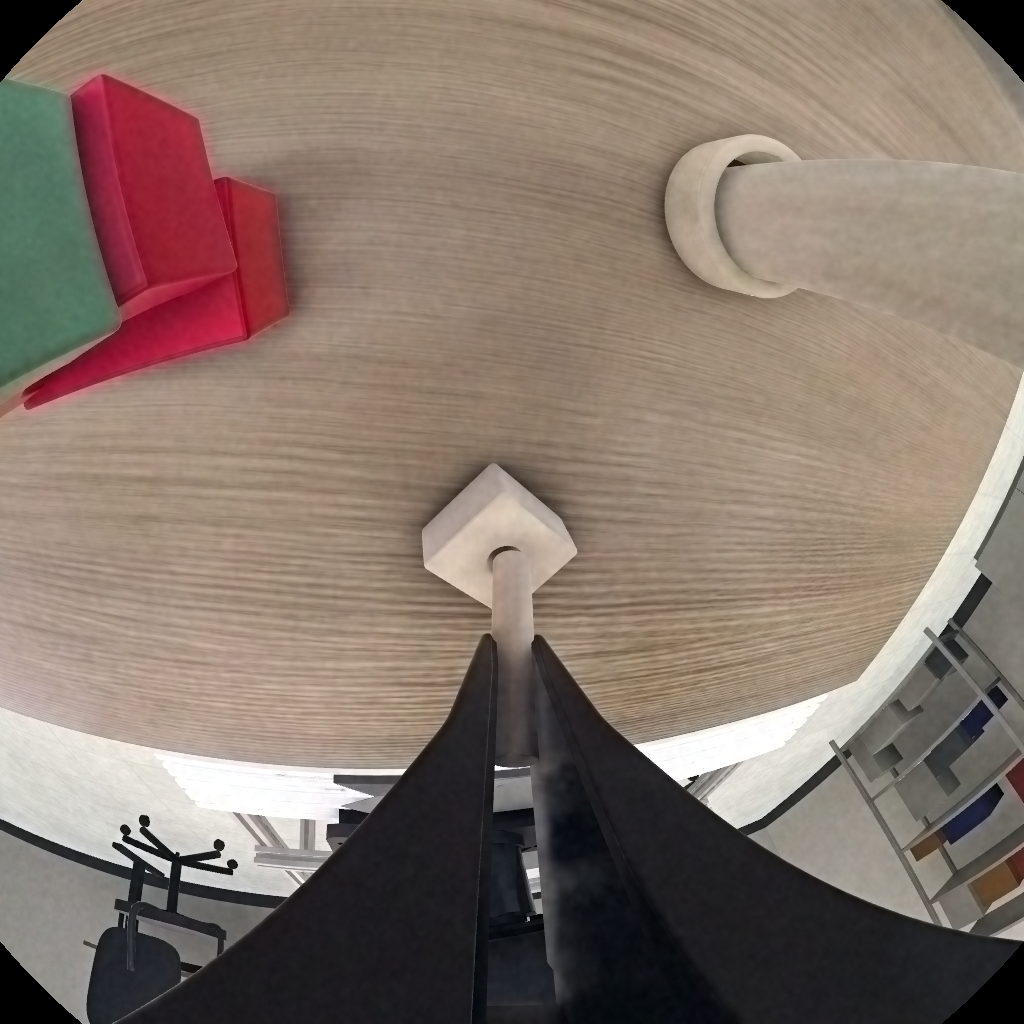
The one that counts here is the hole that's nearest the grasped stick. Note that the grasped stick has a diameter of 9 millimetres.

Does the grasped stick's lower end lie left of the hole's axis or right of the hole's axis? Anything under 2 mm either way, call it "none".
none

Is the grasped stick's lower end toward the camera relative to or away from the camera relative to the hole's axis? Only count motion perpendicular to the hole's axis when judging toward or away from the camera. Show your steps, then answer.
Leading end at [511, 561], hole at [505, 562]
Gap along the axis ≈ 5.6 mm
Pushed straight in, it lands at [507, 548]
Its miss has a component of 12.7 px toward the camera
Scale that way ≈ 3.06 px/mm
Offset = 12.7 / 3.06 = 4.2 mm
Final answer: toward

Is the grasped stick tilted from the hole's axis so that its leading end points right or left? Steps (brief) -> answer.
Leading end at [511, 561]
30 mm back along its center line: [513, 673]
If it were straight, that would be at [542, 656]
The difference has a component of 33.1 px left
At about 5.07 px/mm, that's 33.1 / 5.07 = 6.5 mm
Its rear end leans asin(6.5 / 30) = 13° that way, so its leading end points right
Final answer: right

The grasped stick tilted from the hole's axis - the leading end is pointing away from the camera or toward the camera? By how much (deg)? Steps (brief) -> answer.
If it were straight, the grasped stick would be seen about 40° from end-on
It's seen about 49° from end-on
Its rear end leans 49 - 40 = 9° away from the camera, so its leading end points toward the camera
Final answer: toward, 9°

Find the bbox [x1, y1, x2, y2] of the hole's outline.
[487, 547, 523, 576]

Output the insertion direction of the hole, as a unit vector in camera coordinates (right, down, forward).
[-0.20, -0.53, 0.83]

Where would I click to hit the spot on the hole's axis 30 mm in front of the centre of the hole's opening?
[532, 650]

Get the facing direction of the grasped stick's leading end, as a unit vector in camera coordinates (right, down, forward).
[-0.01, -0.68, 0.73]

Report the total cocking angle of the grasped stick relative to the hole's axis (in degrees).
15°
